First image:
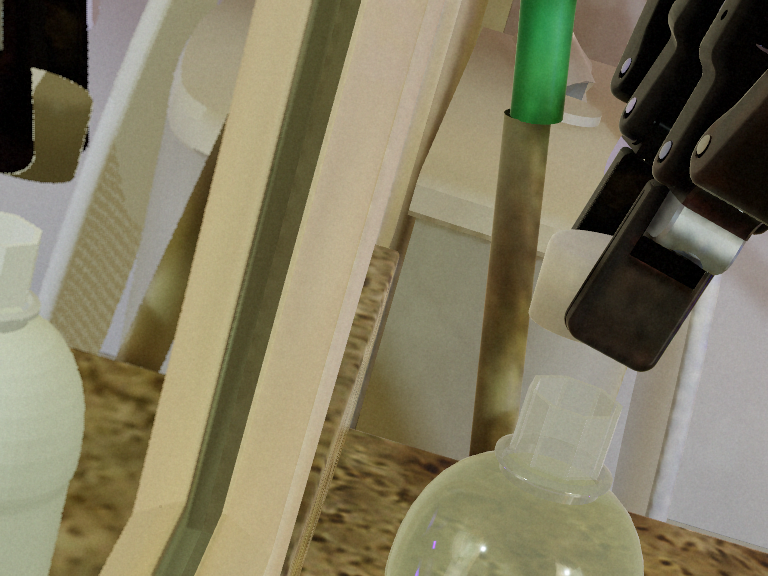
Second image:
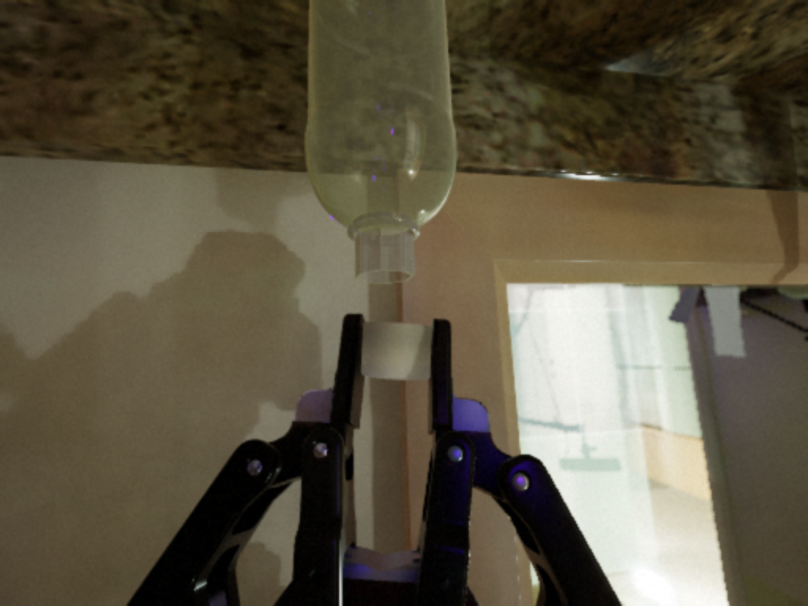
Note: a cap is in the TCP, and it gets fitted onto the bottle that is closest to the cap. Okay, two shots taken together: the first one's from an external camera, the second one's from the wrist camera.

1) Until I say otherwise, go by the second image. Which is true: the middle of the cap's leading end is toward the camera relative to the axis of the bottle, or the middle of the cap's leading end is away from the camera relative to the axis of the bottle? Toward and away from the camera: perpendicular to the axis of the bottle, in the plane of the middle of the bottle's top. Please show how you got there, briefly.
The second image: leading end at (398, 325), bottle at (385, 277)
The first image: leading end at (589, 328), bottle at (576, 396)
Let g be the gap along the axis, d the offset away from the second image's camera, and s the offset to the right in the second image
s ≈ 4.6 mm
In the second image it looks 18.6 mm out along the axis: 0.97 g + 0.24 d = 18.6
In the first image it looks -2.0 mm across the axis (right is positive): -0.98 d + 0.22 s = -2.0
Solving: g = 18.4 mm, d = 3.1 mm
Answer: away

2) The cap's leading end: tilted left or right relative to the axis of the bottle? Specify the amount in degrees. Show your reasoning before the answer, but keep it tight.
Leading end at (398, 325)
10 mm back along its center line: (397, 352)
If it were straight, that would be at (399, 352)
The difference has a component of 2.5 px left
At about 2.65 px/mm, that's 2.5 / 2.65 = 0.9 mm
Its tail end leans asin(0.9 / 10) = 5° that way, so its leading end points right
Answer: 5° right

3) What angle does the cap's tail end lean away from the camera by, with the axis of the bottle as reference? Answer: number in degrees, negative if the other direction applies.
+2

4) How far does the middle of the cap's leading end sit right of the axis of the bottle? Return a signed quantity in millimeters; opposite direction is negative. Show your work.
Leading end at (398, 325), bottle at (385, 277)
Gap along the axis ≈ 18.4 mm
Pushed straight on, it lands at (397, 278)
Its miss has a component of 11.9 px right
Scale that way ≈ 2.59 px/mm
Offset = 11.9 / 2.59 = 4.6 mm
Answer: +4.6
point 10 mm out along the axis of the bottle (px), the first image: (589, 357)
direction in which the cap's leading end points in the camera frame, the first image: [-0.23, 0.94, 0.26]
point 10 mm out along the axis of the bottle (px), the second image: (385, 302)
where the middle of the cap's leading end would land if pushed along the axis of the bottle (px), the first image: (565, 402)

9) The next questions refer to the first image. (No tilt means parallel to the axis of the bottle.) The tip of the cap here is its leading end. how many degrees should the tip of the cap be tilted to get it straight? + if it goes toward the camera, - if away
-5°

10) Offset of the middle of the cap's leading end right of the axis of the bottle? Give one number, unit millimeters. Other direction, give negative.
-2.0
